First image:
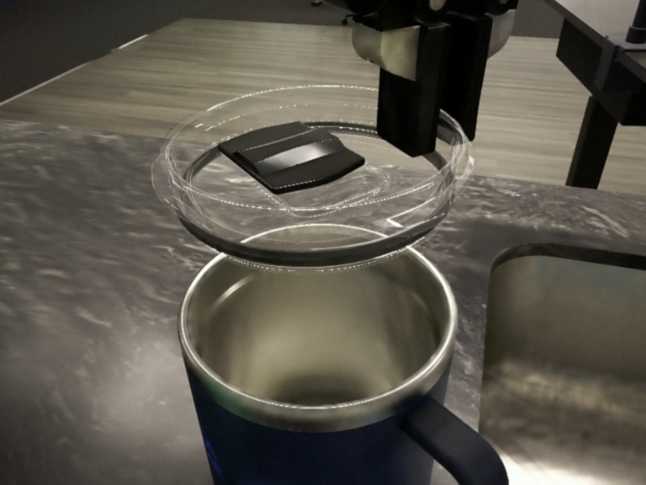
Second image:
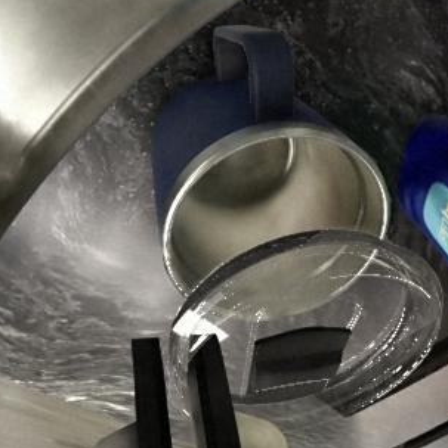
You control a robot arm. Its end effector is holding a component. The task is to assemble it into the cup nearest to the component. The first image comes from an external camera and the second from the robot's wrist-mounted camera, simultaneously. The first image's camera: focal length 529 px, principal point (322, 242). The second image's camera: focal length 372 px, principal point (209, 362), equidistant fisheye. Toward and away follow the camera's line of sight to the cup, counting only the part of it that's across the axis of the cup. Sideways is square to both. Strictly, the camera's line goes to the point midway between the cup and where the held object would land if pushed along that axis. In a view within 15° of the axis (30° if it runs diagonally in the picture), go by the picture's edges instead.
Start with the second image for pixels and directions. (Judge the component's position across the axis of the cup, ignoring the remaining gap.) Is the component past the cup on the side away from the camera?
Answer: Yes

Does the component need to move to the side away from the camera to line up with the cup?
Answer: No

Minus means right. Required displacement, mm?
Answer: -8.0 mm

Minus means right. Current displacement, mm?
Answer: 8.0 mm

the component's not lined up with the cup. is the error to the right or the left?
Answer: to the left
